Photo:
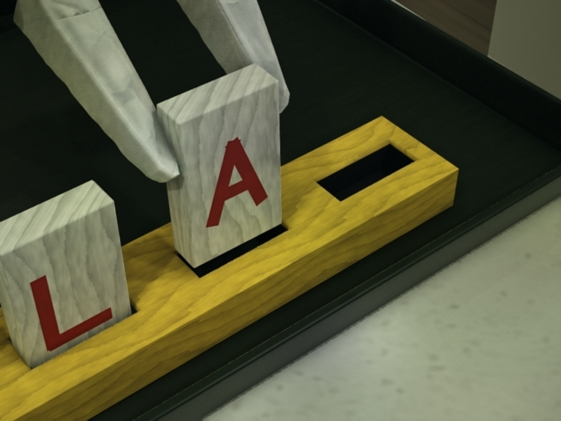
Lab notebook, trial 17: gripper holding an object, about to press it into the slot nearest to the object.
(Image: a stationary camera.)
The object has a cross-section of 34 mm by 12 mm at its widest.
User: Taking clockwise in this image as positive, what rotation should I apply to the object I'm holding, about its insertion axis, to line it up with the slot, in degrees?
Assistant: -2°
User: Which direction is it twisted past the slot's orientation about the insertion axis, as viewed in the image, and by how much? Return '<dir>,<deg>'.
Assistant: clockwise,2
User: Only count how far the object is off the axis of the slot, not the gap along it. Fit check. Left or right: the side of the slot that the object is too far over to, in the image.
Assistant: Left
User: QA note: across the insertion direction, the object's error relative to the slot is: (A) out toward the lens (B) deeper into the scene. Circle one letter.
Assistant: A
